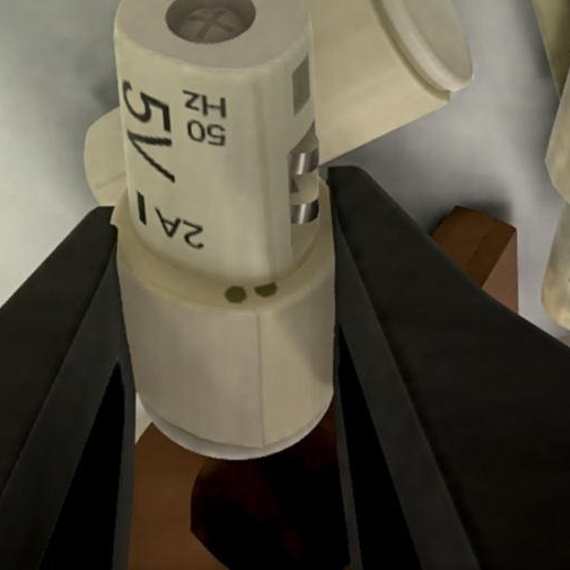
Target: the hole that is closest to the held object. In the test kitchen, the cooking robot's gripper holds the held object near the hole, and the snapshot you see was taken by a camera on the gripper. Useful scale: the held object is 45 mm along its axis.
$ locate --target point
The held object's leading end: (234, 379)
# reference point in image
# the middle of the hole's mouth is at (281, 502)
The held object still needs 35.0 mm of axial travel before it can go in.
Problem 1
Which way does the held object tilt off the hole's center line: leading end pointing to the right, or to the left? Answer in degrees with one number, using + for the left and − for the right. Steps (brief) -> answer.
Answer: Leading end at (234, 379)
30 mm back along its center line: (220, 158)
If it were straight, that would be at (176, 171)
The difference has a component of 46.1 px to the right
At about 12.4 px/mm, that's 46.1 / 12.4 = 3.7 mm
Its rear end leans asin(3.7 / 30) = 7° that way, so its leading end points to the left
Answer: 7

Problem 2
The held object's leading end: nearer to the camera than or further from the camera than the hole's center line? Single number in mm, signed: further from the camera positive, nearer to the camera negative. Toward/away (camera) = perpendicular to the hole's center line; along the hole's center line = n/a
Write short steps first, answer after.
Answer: Leading end at (234, 379), hole at (281, 502)
Gap along the axis ≈ 35.0 mm
Pushed straight in, it lands at (283, 552)
Its miss has a component of 48.4 px nearer to the camera
Scale that way ≈ 7.93 px/mm
Offset = 48.4 / 7.93 = 6.1 mm
Answer: -6.1

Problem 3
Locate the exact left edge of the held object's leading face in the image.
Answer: (138, 396)

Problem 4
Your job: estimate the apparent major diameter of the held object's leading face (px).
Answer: 198

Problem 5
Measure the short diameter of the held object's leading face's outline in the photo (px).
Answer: 160

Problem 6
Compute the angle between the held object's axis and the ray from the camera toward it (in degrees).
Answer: 36

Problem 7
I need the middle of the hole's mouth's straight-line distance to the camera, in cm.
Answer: 16.5 cm

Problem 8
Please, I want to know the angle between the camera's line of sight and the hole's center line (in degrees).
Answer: 30

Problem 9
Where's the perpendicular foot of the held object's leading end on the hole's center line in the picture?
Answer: (234, 327)

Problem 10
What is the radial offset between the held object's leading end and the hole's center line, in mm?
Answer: 6.2
